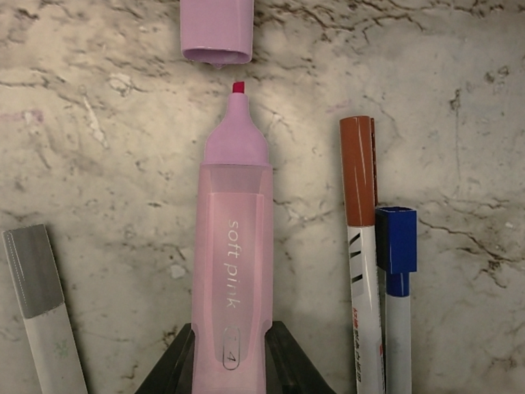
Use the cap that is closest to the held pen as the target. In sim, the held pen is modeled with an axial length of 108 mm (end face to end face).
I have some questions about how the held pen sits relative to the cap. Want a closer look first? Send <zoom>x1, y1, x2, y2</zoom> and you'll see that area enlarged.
<zoom>160, 10, 320, 170</zoom>
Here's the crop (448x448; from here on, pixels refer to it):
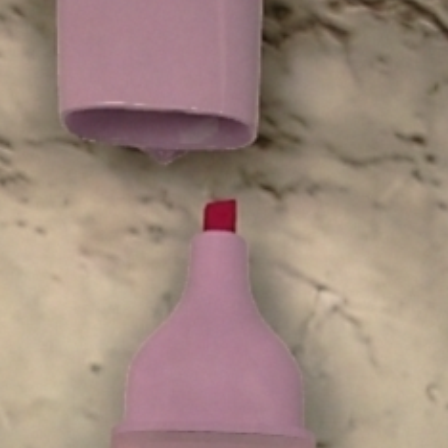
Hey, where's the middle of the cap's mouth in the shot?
[160, 129]
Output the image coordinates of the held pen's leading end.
[220, 198]
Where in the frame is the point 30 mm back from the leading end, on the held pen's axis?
[214, 432]
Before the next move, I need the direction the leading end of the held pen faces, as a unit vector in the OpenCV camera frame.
[0.02, -1.00, 0.10]
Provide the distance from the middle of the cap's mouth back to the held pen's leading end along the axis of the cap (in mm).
7.2 mm
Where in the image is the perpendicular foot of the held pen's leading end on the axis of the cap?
[160, 191]
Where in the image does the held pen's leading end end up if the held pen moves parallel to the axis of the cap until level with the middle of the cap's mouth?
[221, 138]
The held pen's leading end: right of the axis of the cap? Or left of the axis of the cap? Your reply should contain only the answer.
right
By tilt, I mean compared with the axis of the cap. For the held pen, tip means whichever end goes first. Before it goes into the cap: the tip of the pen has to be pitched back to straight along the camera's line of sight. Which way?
Toward the lens
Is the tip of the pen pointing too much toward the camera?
No
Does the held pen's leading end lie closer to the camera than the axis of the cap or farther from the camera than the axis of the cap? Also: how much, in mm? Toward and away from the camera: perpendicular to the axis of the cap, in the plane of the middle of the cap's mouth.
farther, 1.8 mm
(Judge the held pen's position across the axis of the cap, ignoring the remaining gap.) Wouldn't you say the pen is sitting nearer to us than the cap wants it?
No
